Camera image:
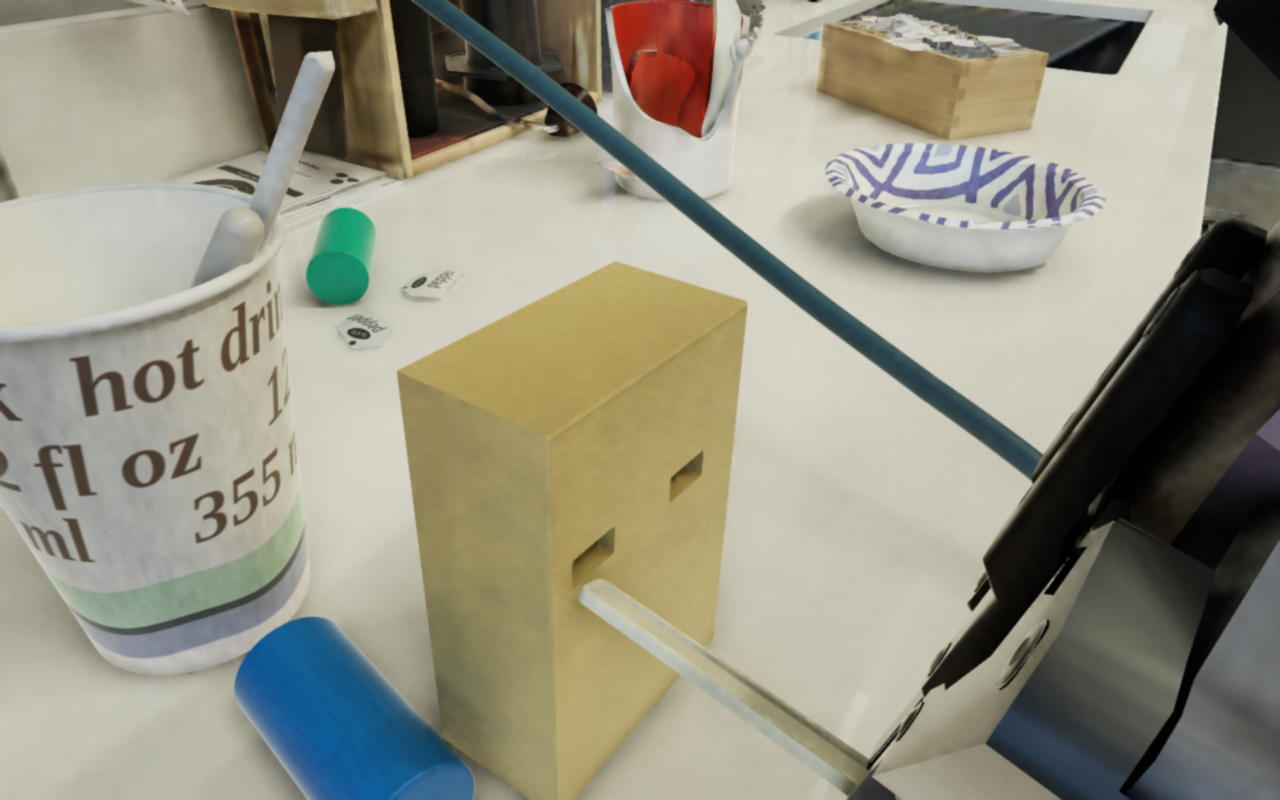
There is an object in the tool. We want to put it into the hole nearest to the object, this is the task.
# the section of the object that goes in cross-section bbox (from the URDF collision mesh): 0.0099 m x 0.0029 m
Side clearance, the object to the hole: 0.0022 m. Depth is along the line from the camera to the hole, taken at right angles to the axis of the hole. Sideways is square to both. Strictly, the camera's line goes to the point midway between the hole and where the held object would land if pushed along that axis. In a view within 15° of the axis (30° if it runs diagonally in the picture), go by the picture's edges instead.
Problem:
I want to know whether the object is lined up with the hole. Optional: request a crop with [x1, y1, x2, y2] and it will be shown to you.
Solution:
[460, 500, 690, 730]
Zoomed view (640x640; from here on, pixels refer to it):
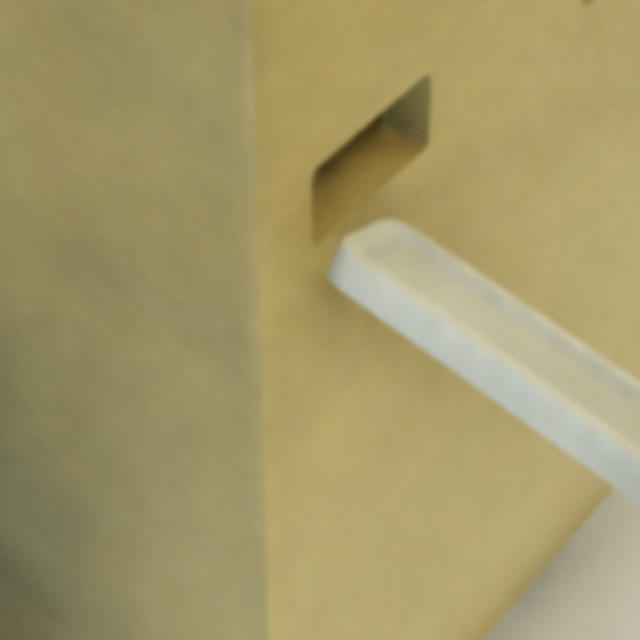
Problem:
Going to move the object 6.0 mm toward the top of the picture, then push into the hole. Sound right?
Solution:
Not yet. Tilt the object's tail end 6.7 degrees toward the top of the picture and 8.4 degrees nearer to the camera, pivoting on its leading end. Twist it 25.3 degrees anticlockwise, as seen from its tail end. Then make that move, and slide it straight in.
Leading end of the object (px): (357, 243)
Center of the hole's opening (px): (372, 158)
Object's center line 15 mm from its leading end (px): (522, 359)
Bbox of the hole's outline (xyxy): [311, 70, 430, 249]
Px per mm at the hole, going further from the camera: 6.2
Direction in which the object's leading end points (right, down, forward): [-0.80, -0.47, 0.37]
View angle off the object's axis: 72.0 degrees
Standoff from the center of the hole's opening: 2.0 mm
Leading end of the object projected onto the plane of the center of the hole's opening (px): (335, 232)
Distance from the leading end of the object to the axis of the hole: 6.0 mm
